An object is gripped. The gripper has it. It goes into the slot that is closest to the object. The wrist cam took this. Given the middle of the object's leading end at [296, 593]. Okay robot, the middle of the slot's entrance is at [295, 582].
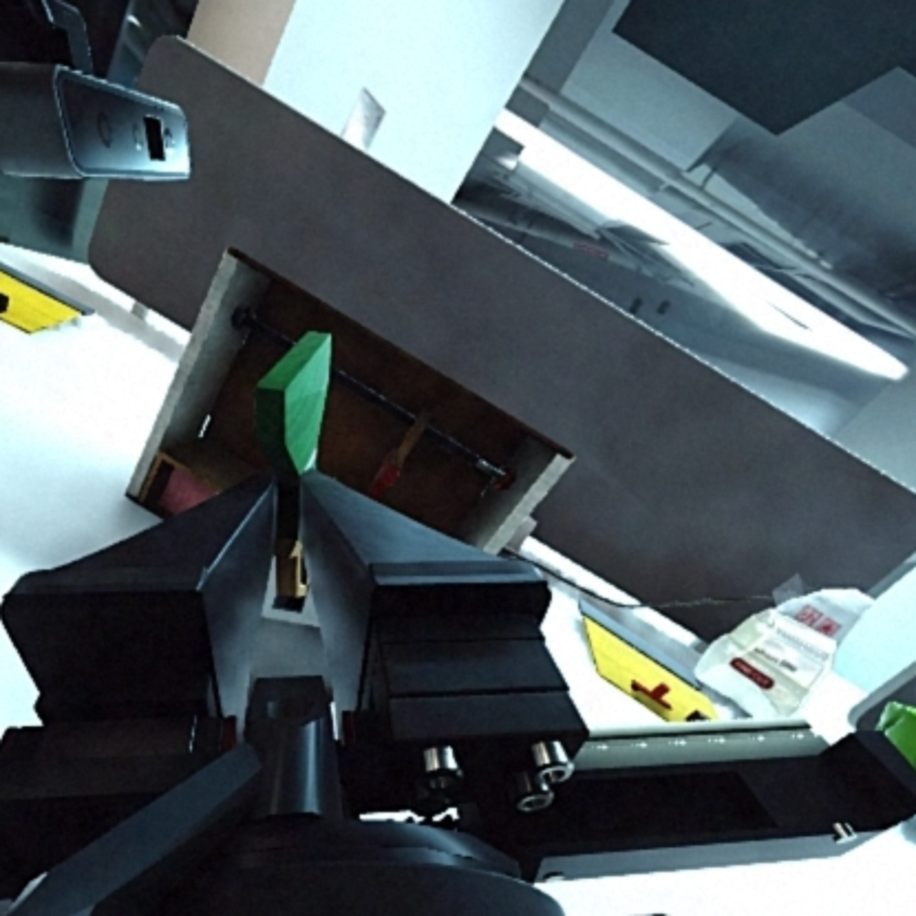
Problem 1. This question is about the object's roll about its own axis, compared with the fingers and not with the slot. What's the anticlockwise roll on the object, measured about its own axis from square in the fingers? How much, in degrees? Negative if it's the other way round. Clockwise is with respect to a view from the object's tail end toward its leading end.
-17

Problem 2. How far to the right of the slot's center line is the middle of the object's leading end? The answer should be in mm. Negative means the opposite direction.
+0.2

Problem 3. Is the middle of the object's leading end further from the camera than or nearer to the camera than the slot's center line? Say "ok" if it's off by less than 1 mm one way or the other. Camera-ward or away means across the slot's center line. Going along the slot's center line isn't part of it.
nearer

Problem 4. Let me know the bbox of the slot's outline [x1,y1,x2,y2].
[273, 558, 315, 609]

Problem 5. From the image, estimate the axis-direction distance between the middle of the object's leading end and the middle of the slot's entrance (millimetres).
5.8

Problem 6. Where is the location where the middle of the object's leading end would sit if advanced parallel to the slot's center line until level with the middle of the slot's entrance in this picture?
[296, 605]

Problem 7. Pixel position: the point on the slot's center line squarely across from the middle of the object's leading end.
[295, 571]

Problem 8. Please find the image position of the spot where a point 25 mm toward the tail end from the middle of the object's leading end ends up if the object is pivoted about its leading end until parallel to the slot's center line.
[296, 539]

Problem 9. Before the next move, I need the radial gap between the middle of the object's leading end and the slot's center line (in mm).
11.3
